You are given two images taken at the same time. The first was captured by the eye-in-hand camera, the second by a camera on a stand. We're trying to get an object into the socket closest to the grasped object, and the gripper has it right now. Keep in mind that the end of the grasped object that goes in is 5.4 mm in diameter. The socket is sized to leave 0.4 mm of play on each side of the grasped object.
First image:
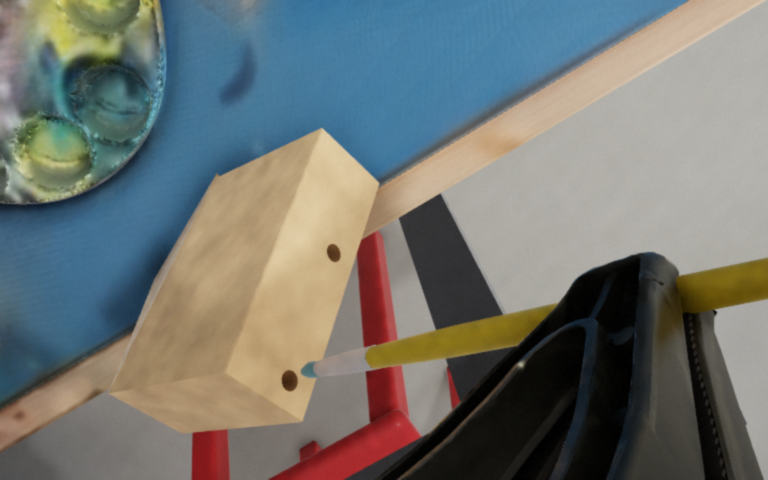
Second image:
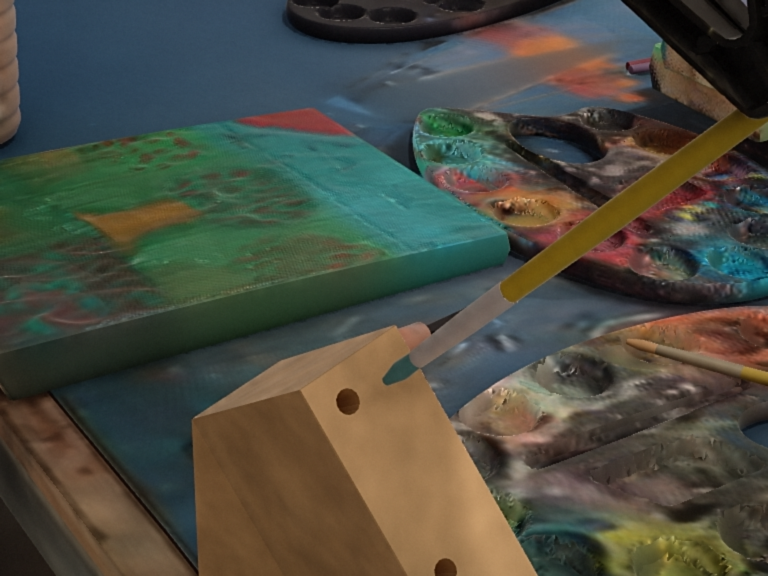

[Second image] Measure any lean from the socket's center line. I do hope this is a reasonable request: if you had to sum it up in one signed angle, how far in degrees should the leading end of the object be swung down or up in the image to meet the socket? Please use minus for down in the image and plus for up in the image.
+16°

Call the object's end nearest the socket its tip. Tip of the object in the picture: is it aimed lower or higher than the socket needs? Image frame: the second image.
lower

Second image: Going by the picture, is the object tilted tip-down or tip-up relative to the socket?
tip-down

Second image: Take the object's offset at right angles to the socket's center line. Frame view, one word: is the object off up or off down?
up

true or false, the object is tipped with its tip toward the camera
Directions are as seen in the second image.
true

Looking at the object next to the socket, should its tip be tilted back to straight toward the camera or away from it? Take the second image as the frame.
Its tip should be tilted back away from the camera.

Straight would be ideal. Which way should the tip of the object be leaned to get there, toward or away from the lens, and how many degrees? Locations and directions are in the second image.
Away from the lens, 13°

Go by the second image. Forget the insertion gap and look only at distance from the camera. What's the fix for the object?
Move it toward the camera.
